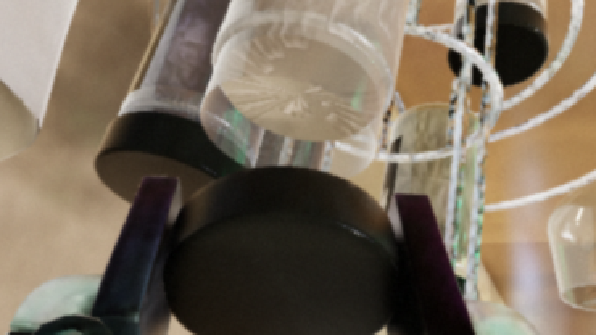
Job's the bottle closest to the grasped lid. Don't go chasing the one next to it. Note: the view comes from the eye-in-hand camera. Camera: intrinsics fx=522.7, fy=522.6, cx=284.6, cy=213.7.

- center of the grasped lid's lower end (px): [283, 251]
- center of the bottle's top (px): [297, 95]
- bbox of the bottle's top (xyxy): [220, 34, 377, 141]
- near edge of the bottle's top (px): [310, 37]
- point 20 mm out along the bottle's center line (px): [278, 168]
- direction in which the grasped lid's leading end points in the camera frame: [0.02, -0.70, 0.72]
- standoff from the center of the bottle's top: 37.4 mm
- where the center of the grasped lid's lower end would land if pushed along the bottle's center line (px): [318, 105]
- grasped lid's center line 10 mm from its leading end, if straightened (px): [272, 297]
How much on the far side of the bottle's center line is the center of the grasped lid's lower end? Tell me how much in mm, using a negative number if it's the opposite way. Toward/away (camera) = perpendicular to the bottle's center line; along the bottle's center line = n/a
1.9
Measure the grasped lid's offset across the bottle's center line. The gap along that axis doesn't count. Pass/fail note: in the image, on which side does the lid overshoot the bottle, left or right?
Right
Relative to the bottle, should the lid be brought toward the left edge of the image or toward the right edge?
It should be brought toward the left edge.
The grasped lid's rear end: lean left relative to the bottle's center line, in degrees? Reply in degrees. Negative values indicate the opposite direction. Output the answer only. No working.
-8
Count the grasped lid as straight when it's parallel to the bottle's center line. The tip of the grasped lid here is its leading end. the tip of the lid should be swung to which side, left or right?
right
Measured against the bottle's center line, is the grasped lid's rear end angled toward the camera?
yes
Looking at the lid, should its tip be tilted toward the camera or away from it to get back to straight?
toward
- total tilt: 23°
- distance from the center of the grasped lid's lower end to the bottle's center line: 5.5 mm
